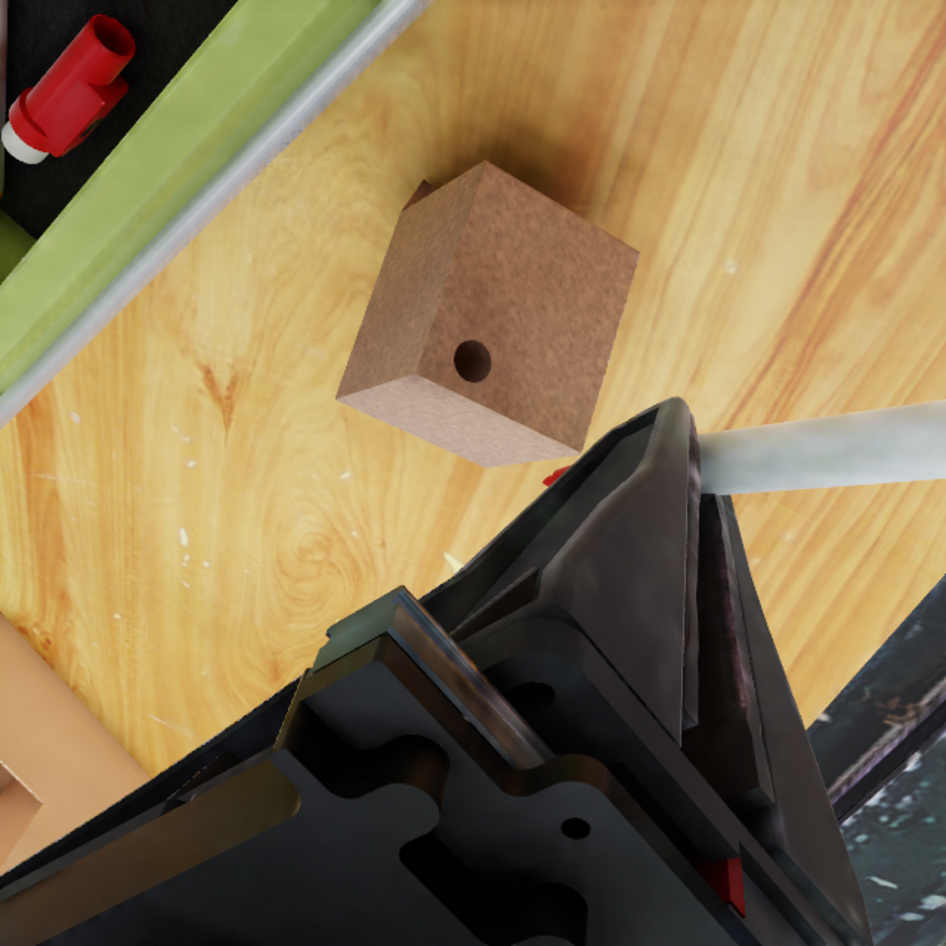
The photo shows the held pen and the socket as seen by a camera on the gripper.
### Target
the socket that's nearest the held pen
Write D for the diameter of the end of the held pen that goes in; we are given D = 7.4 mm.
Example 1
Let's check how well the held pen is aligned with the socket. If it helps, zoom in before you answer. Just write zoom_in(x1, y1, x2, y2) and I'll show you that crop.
zoom_in(340, 240, 750, 650)
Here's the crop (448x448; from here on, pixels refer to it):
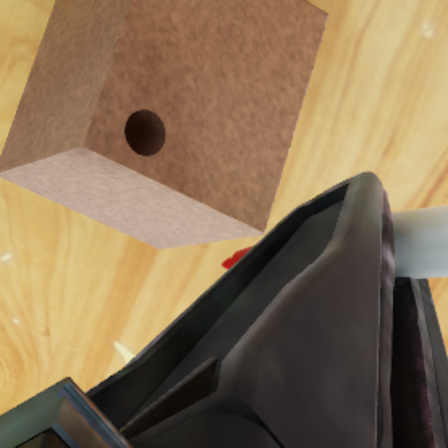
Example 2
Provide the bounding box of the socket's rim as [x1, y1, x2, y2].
[124, 109, 165, 156]
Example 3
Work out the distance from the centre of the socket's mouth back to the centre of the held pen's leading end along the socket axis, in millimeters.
8.6
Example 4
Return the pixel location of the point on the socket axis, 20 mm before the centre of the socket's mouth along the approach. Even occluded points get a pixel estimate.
(206, 114)
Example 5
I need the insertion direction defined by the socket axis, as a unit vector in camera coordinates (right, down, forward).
[-0.48, 0.06, 0.87]
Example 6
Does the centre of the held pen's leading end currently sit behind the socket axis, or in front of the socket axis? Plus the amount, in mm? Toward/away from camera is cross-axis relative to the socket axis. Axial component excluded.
4.9 mm behind
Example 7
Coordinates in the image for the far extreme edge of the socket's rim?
(165, 129)
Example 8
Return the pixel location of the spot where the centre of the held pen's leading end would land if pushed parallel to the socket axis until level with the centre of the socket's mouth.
(197, 267)
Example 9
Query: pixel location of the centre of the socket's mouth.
(145, 132)
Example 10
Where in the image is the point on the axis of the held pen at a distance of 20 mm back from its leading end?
(300, 256)
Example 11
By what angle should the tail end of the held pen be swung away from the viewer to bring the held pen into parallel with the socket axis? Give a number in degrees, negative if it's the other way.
-3.8
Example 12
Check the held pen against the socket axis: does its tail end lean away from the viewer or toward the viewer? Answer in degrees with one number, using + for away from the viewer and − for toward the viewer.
3.8
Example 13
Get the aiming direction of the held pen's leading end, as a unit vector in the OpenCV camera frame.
[-0.54, 0.07, 0.84]
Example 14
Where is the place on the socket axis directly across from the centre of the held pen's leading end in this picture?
(170, 125)
